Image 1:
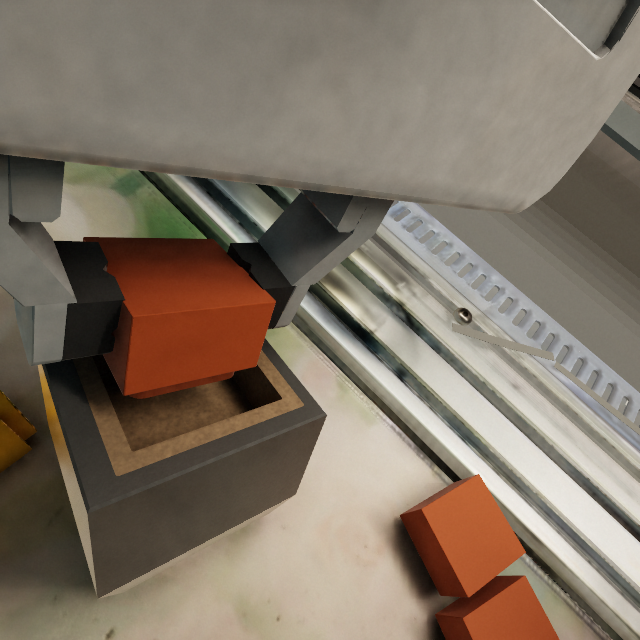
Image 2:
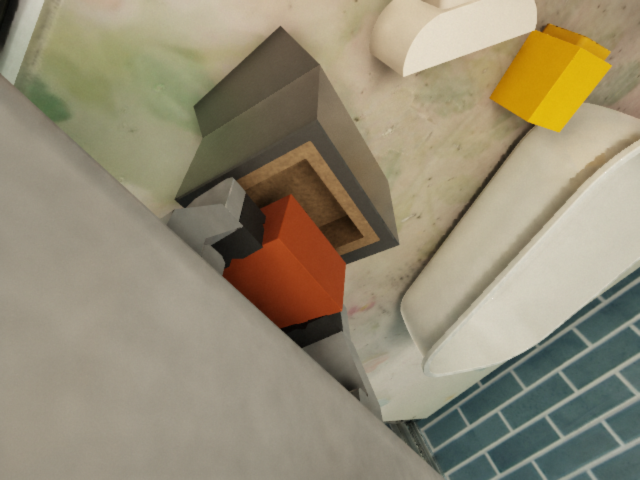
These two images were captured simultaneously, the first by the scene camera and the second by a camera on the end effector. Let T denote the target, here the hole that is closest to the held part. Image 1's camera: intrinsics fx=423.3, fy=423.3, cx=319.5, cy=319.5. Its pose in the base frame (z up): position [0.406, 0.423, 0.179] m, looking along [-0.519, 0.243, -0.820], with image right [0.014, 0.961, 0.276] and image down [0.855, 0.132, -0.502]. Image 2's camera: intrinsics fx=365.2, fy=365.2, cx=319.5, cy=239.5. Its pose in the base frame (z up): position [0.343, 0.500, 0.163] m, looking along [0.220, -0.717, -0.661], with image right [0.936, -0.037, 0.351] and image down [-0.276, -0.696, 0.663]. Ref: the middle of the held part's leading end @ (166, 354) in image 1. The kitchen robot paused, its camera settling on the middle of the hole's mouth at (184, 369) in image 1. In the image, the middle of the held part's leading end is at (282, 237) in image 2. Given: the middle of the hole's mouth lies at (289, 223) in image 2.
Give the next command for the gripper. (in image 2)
Tilt the held part's tail end 5.5 deg to the right and 3.1 deg away from the viewer, pivoting on its leading end. Shift the held part 5.2 mm toward the viewer. Then slide it straight in.
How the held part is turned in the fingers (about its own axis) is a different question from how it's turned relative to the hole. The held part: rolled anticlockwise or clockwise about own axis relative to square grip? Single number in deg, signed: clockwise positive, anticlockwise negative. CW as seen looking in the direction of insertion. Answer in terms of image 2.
-0.1
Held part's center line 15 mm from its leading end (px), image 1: (175, 304)
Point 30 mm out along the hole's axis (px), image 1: (194, 267)
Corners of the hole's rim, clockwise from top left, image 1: (85, 340), (219, 314), (282, 398), (132, 452)
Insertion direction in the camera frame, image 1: [-0.25, 0.78, 0.57]
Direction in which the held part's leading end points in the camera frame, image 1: [-0.31, 0.82, 0.48]
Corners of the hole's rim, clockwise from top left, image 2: (210, 208), (305, 158), (364, 237), (277, 271)
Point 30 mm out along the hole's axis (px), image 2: (281, 299)
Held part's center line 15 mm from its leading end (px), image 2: (273, 270)
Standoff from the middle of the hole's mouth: 2.0 mm
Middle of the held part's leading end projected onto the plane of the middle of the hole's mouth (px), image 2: (283, 233)
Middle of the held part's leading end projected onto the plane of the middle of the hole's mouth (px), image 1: (166, 360)
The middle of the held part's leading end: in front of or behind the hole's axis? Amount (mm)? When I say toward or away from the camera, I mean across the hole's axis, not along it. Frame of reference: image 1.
3.0 mm behind
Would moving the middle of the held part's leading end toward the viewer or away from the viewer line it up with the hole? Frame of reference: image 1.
Toward
